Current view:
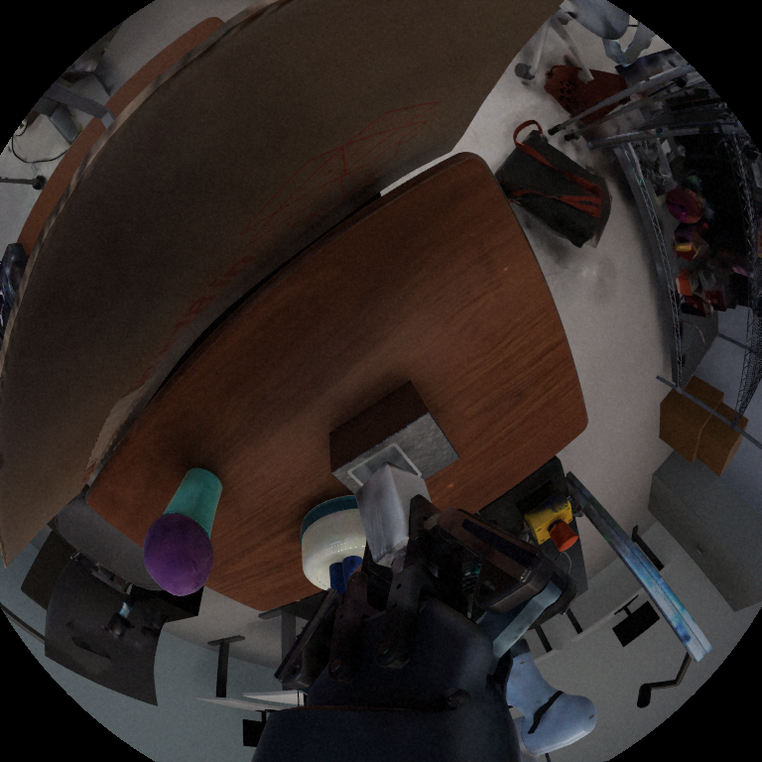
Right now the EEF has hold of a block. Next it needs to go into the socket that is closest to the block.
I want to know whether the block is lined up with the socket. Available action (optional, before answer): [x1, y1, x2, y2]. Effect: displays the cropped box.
[250, 370, 470, 590]
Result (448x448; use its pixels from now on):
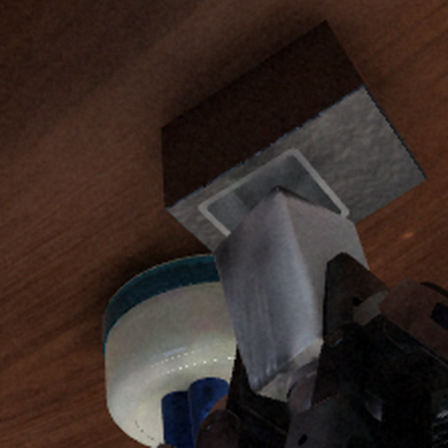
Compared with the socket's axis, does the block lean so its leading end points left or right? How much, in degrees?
0°
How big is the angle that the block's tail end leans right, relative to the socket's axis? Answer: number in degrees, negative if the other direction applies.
0
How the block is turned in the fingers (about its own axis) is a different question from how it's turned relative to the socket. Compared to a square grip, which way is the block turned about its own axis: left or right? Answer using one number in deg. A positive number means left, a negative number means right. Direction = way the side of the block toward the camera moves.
6
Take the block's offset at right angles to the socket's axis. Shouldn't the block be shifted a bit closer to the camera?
No
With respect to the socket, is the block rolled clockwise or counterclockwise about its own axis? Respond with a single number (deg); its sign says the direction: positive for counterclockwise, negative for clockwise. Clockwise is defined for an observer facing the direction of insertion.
19
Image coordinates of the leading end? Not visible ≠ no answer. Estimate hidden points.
[283, 237]
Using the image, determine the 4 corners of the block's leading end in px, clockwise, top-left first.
[275, 181], [355, 221], [290, 284], [210, 251]
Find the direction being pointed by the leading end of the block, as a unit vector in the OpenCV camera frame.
[-0.17, -0.40, 0.90]
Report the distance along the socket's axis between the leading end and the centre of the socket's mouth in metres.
0.0257 m
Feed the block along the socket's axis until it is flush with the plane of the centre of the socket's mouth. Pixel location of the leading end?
[270, 188]
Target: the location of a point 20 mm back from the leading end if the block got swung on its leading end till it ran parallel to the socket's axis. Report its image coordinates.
[296, 281]
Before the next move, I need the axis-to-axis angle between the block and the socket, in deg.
1°
